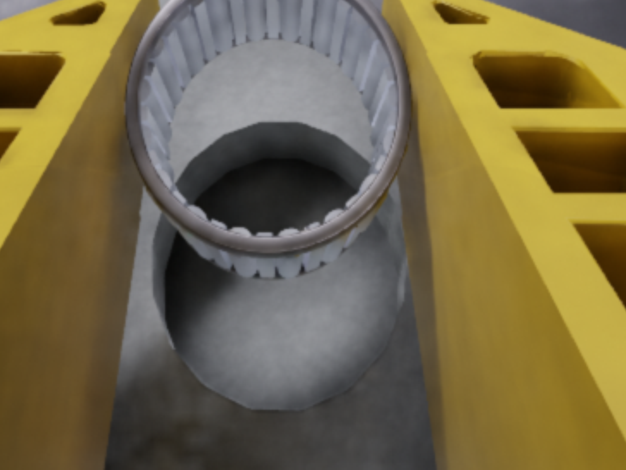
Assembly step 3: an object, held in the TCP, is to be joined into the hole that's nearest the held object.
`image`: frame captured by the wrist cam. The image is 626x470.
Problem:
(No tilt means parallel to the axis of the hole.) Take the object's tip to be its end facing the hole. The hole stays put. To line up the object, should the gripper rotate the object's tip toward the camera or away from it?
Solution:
Rotate the tip 10° toward the camera.
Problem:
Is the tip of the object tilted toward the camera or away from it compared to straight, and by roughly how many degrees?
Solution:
Away from the camera, 10°
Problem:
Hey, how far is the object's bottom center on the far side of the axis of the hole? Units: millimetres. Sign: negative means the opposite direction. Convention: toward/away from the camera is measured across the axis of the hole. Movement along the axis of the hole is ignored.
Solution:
7.5
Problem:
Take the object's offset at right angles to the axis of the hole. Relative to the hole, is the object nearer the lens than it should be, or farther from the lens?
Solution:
Farther
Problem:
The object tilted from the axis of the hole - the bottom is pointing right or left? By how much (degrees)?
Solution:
0°
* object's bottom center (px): [271, 141]
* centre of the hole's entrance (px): [278, 246]
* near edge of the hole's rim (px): [290, 411]
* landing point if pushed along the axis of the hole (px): [274, 190]
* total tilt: 10°
